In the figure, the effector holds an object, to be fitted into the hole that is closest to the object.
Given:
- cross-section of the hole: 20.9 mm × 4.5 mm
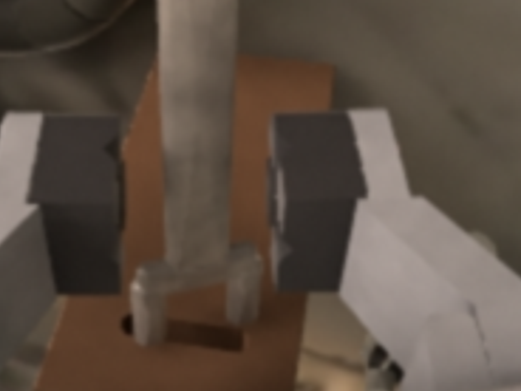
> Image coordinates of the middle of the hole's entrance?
(184, 332)
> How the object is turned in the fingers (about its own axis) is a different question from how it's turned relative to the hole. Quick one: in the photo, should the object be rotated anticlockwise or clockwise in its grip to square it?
It should be rotated clockwise in its grip.
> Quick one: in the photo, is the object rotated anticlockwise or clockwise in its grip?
It's rotated anticlockwise in its grip.
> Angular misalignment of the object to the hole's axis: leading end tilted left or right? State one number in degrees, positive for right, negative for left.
-1
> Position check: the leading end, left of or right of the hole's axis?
right
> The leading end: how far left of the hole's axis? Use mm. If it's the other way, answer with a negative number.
-2.0
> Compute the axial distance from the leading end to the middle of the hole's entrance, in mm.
0.7 mm
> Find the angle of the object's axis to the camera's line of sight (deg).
34°
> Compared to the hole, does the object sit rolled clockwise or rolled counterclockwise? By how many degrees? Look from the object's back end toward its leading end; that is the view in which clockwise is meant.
counterclockwise, 27°
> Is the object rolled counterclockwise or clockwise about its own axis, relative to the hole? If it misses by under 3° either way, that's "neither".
counterclockwise
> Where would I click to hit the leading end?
(197, 329)
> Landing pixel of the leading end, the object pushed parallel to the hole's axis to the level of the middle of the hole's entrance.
(197, 332)
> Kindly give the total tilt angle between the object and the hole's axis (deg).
1°
